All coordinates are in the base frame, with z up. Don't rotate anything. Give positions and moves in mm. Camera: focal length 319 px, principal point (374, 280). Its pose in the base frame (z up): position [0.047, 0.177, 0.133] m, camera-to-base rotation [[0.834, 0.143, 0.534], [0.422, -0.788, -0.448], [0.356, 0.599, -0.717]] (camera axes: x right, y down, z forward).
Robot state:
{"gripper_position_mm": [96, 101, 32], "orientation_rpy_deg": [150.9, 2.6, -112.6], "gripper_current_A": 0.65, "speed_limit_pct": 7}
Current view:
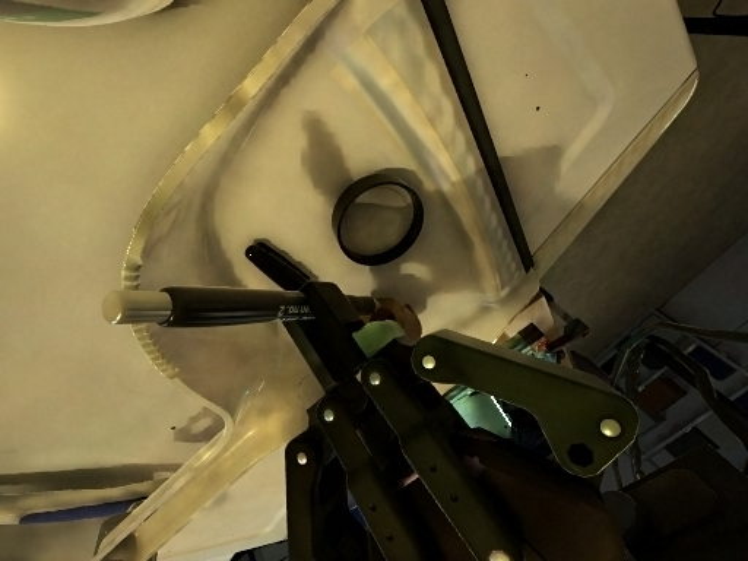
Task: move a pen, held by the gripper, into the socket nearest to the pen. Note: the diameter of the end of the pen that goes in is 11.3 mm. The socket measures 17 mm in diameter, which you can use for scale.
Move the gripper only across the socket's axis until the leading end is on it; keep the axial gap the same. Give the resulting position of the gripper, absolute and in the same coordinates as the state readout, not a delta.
[96, 96, 40]

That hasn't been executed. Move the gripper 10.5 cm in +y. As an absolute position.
[96, 206, 32]
